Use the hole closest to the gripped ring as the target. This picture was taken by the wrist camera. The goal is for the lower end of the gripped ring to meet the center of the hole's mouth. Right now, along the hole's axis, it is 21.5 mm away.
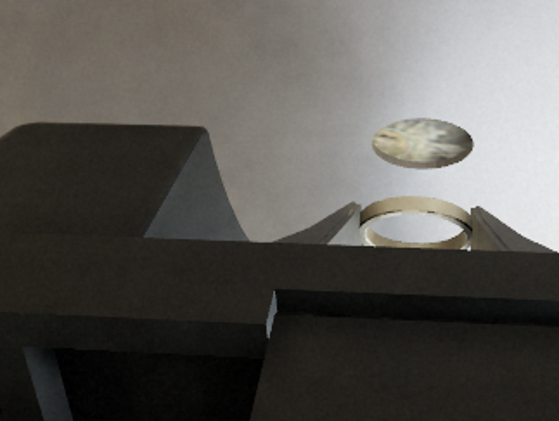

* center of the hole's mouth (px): (422, 145)
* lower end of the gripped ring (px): (415, 222)
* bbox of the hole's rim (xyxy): [371, 118, 473, 169]
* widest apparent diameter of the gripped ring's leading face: 116 px
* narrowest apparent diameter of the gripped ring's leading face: 50 px
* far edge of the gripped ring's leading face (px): (416, 246)
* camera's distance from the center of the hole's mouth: 18.1 cm
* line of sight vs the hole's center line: 64°
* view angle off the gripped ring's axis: 69°
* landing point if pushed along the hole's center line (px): (414, 138)
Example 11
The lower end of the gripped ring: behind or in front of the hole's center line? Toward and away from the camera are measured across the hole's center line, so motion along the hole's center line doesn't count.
in front
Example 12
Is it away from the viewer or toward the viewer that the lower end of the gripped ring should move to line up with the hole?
away
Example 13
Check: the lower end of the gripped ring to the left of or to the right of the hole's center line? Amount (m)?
0.0023 m left
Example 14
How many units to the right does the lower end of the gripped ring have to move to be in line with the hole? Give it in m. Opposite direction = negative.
0.0023
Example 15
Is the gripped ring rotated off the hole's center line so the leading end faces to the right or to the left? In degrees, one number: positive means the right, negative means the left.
1
